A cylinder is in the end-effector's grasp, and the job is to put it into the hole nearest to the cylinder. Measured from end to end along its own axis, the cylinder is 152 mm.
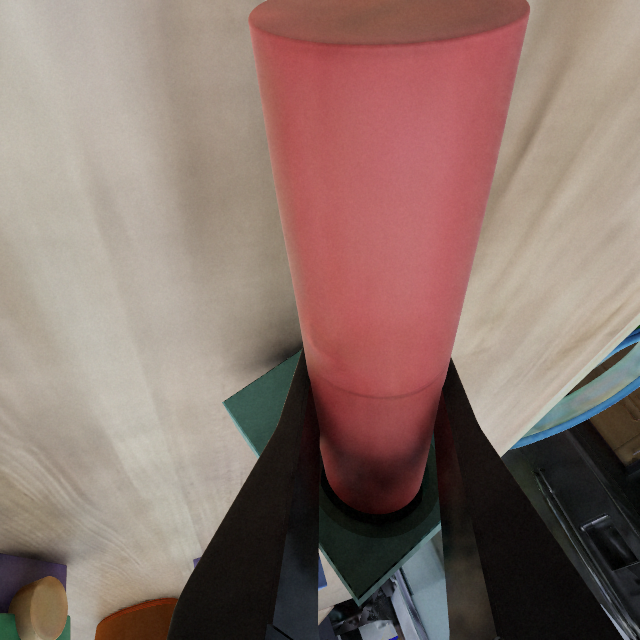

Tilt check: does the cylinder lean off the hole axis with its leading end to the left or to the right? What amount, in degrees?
right, 1°
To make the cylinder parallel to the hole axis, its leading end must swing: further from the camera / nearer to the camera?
further
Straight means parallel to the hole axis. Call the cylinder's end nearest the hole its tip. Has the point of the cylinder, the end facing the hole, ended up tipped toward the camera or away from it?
Toward the camera
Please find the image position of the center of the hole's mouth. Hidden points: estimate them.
(371, 466)
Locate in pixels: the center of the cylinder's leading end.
(372, 465)
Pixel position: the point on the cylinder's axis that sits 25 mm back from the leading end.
(373, 435)
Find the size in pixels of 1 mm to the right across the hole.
2.5
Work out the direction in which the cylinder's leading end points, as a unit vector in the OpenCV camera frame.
[0.08, 0.67, 0.74]
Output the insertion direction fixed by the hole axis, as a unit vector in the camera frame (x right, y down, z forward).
[0.08, 0.60, 0.79]
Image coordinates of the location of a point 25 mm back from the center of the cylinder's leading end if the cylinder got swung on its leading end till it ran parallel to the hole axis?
(374, 441)
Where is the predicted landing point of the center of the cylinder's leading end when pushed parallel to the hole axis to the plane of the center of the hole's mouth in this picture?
(372, 466)
